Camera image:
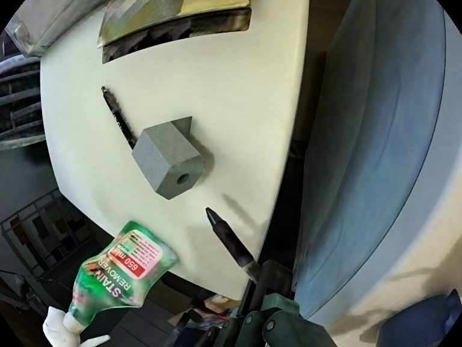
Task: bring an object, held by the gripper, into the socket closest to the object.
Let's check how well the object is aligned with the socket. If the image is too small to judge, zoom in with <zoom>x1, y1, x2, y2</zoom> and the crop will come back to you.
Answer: <zoom>140, 150, 250, 260</zoom>
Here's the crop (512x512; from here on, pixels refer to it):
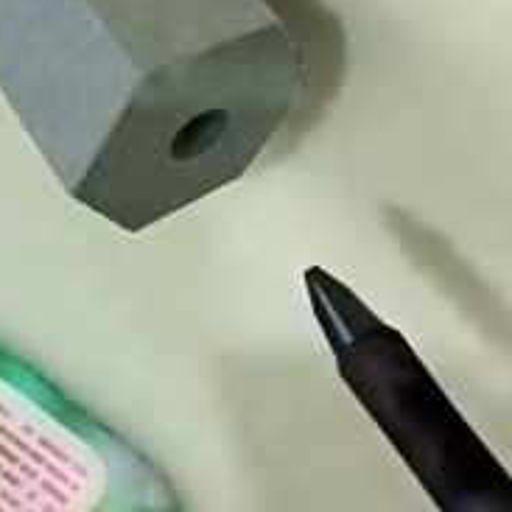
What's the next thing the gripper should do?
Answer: Swing the object's back end 5° right and 4° farther from the camera, pivoting on its leading end. Then push it straight in.
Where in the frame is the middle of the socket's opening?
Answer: (199, 135)
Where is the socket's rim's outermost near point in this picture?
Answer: (188, 121)
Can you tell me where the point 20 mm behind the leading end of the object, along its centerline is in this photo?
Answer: (383, 373)
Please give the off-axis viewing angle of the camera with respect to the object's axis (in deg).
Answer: 70
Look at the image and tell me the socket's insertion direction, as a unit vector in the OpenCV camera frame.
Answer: [-0.66, -0.68, 0.32]
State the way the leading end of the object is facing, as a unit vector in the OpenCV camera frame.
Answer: [-0.58, -0.70, 0.41]
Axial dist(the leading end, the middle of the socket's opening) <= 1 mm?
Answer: No
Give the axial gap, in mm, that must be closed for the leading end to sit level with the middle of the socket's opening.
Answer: 30 mm
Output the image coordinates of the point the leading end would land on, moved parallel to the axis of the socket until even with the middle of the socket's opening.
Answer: (199, 135)
